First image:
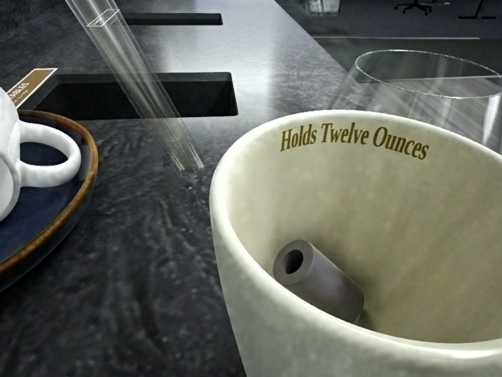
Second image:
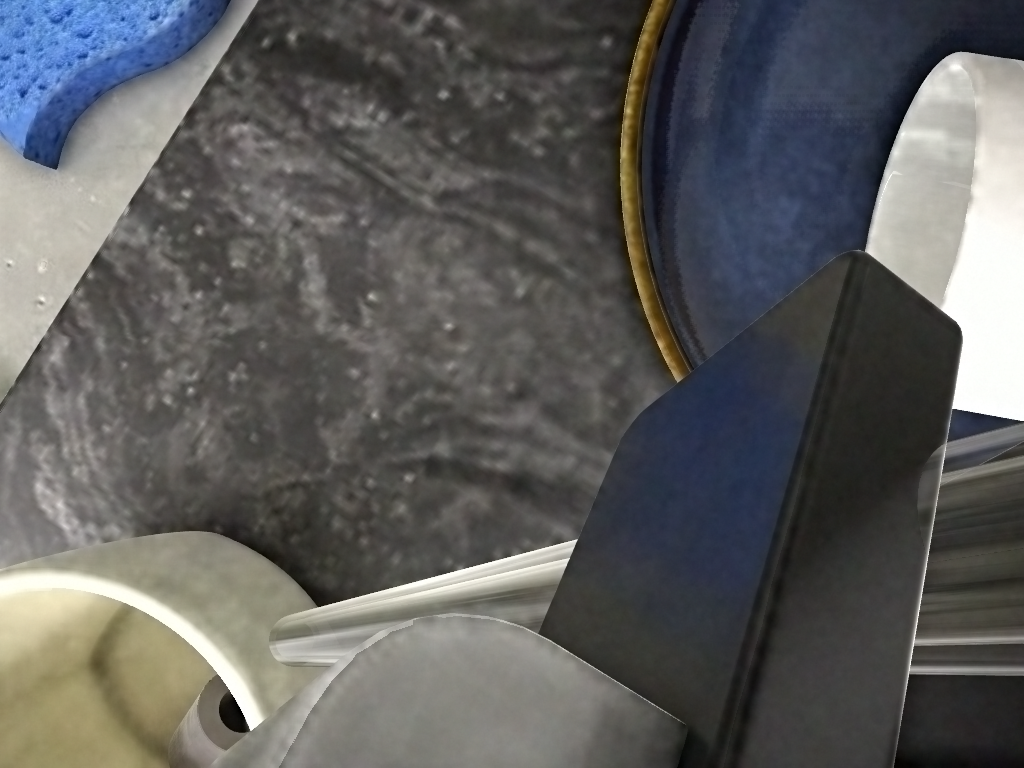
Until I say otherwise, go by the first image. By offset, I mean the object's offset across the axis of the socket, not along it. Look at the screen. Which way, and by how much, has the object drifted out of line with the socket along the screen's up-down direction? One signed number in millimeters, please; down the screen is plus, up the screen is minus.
-3.5 mm

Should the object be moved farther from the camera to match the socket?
Yes

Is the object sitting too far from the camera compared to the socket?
No

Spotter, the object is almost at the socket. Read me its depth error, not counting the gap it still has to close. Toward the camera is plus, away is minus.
+2.5 mm

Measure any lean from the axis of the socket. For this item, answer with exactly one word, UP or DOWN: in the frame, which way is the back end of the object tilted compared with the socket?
UP

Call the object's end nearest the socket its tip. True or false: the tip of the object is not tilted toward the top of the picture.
True

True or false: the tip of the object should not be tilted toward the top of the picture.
False

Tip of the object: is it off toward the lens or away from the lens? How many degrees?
Away from the lens, 4°

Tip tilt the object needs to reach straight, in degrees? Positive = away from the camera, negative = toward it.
-4°
